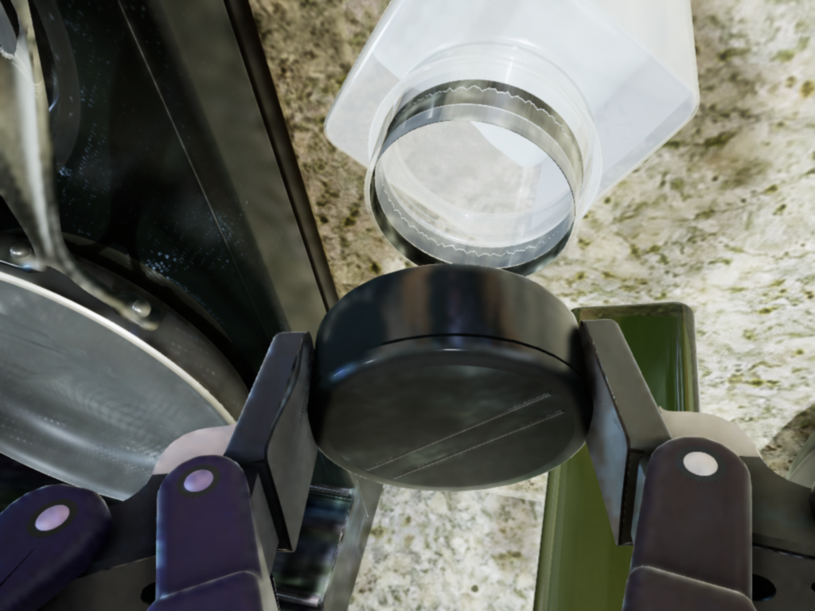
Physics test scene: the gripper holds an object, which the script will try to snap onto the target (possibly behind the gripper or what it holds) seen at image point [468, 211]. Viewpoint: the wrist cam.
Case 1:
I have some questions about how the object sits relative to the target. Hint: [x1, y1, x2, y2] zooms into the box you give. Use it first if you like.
[230, 40, 720, 530]
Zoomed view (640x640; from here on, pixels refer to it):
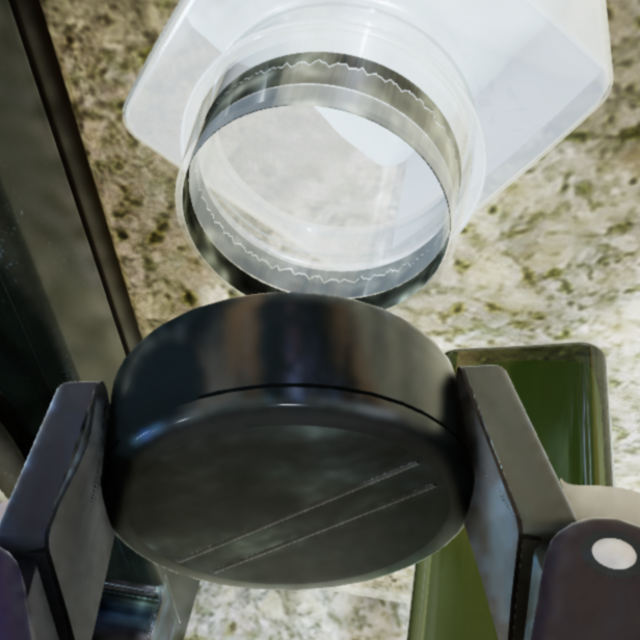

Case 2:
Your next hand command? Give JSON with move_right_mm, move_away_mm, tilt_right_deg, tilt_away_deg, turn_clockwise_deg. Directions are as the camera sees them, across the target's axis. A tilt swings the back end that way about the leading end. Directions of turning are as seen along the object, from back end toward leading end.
{"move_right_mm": -3.2, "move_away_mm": -13.6, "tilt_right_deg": -13, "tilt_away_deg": 0, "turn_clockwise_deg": 0}

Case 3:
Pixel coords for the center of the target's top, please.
[311, 223]

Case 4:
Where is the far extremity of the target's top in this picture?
[287, 318]

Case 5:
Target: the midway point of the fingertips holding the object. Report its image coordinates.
[282, 415]

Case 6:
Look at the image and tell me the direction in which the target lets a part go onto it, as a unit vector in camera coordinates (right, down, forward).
[0.24, -0.73, 0.64]

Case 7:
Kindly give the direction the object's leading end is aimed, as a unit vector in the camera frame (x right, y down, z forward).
[0.02, -0.77, 0.64]

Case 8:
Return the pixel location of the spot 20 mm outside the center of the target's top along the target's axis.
[288, 306]

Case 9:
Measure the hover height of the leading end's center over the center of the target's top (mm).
29

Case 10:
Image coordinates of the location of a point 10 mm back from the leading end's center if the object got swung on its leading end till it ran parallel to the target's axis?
[270, 458]

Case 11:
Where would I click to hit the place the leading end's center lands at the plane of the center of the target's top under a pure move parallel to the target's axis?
[314, 283]
